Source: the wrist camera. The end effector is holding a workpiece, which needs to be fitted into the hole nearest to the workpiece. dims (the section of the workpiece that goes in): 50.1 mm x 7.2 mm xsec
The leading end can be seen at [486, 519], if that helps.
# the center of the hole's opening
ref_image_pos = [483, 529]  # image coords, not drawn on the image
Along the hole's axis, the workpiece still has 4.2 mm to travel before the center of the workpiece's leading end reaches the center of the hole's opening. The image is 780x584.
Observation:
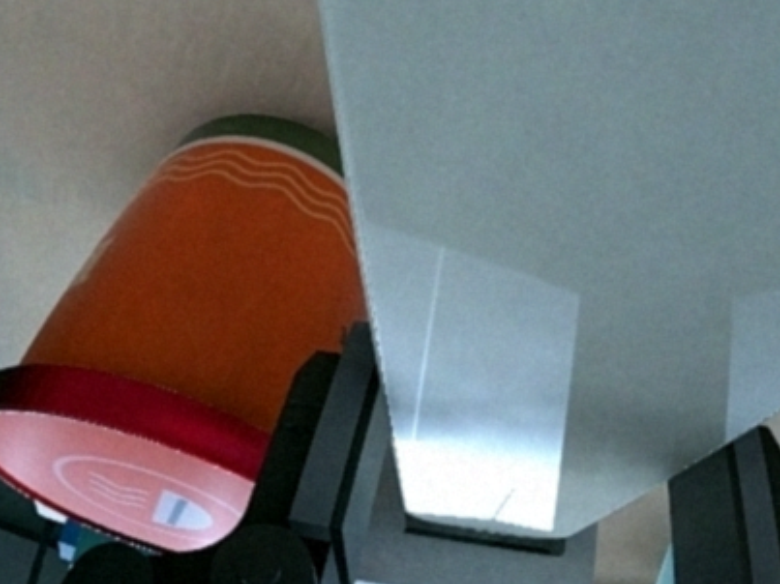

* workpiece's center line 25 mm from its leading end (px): [494, 506]
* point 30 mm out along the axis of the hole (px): [493, 494]
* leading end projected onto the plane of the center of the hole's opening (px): [484, 524]

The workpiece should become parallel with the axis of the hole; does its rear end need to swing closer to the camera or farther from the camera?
farther

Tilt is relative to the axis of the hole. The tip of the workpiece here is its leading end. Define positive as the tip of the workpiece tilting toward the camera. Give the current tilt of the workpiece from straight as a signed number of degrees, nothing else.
-10

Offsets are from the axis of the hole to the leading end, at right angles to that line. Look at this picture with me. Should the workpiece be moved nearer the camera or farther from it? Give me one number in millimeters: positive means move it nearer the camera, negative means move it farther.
+1.7 mm

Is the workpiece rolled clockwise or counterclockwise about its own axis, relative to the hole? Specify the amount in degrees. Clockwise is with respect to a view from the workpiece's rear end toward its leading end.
1 degree counterclockwise
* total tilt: 11 degrees
